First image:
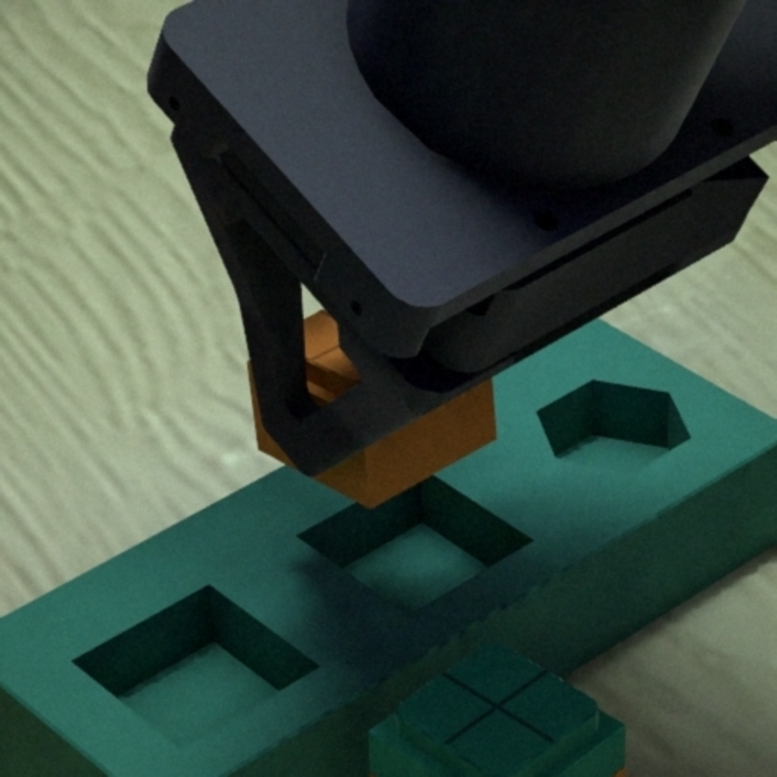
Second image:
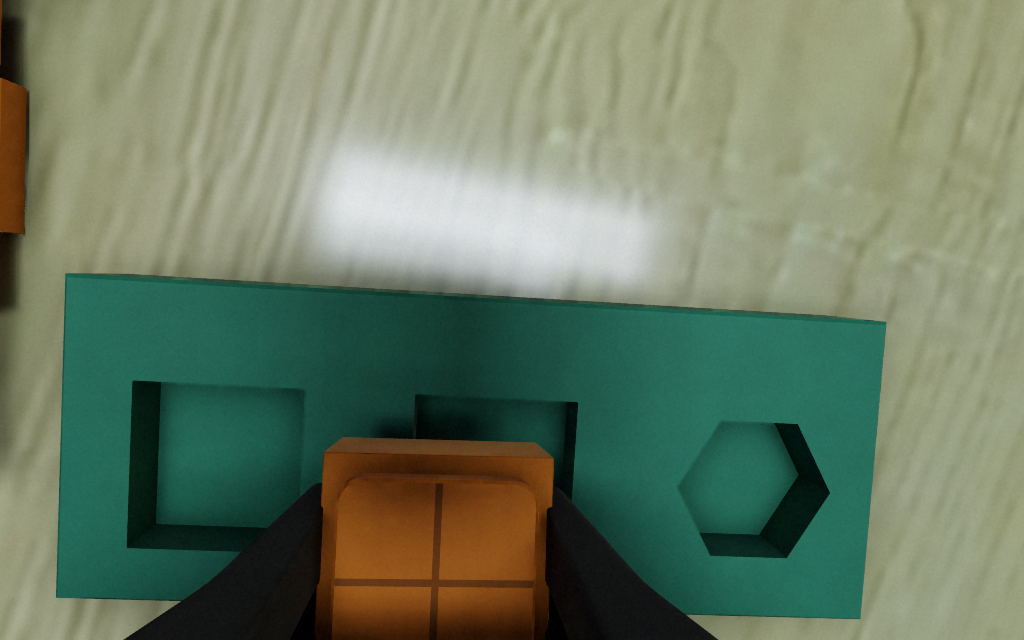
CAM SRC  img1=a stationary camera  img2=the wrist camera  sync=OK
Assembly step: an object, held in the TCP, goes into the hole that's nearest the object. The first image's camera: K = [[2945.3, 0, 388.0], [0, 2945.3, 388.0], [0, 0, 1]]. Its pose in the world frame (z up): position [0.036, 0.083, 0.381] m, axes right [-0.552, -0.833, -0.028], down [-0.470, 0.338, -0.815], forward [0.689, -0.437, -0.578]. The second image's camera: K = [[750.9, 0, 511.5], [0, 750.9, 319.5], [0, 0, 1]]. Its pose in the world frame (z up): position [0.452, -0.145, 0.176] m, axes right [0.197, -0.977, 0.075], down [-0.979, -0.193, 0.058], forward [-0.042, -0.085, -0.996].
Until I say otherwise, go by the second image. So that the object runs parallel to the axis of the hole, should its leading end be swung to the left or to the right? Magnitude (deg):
1.6° right
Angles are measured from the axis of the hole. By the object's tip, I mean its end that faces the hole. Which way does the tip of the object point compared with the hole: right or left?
Left
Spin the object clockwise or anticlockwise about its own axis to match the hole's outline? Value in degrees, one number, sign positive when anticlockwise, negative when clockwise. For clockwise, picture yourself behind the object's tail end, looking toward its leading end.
-0.8
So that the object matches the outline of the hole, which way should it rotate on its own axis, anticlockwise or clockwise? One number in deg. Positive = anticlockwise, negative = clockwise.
-0.8
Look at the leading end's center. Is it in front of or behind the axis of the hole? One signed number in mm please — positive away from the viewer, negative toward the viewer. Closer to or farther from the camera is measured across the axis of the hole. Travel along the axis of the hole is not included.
1
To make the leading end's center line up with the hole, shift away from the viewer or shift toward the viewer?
Toward
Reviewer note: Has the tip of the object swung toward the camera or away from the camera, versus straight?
The tip has swung 6.2° away from the camera.
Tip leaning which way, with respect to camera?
Away from the camera.
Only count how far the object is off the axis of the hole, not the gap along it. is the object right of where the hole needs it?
no
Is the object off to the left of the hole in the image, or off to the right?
It's off to the left.
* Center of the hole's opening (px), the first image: (414, 538)
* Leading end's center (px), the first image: (377, 444)
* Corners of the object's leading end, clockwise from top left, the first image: (257, 450), (383, 383), (497, 439), (370, 509)
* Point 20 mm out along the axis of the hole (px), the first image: (412, 455)
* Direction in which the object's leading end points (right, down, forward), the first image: [0.09, 0.86, 0.50]
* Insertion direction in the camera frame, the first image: [0.03, 0.82, 0.58]
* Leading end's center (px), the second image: (435, 539)
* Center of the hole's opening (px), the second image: (492, 479)
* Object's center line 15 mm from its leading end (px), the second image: (435, 564)
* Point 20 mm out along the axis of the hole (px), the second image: (498, 510)
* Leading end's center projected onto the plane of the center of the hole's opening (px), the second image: (439, 488)
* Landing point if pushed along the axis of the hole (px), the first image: (381, 566)
